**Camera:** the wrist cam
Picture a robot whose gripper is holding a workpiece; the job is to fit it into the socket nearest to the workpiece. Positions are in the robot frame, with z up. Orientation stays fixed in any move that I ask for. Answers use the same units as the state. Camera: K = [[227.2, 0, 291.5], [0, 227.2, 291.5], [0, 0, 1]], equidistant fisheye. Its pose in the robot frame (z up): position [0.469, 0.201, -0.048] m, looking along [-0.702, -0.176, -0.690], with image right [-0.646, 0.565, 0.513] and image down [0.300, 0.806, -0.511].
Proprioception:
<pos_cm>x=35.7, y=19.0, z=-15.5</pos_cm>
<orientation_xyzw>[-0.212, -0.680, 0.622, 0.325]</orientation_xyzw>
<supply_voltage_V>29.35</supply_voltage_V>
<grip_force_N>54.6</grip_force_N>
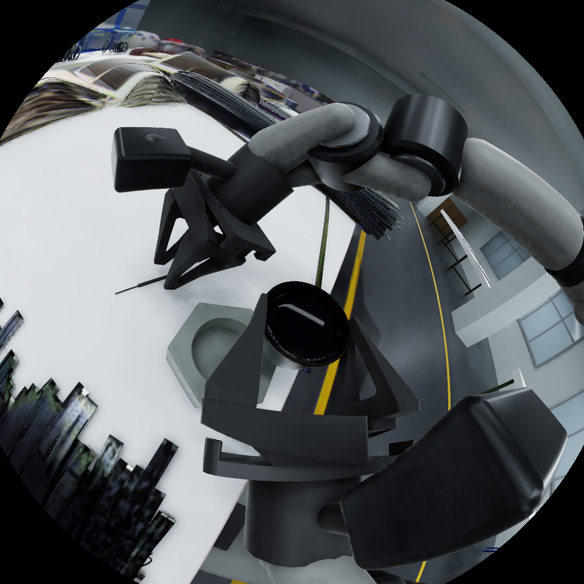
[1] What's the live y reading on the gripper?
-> 19.0
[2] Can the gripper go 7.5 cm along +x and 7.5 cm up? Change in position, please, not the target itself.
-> x=7.5, y=0.0, z=7.5
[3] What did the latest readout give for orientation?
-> [-0.212, -0.680, 0.622, 0.325]
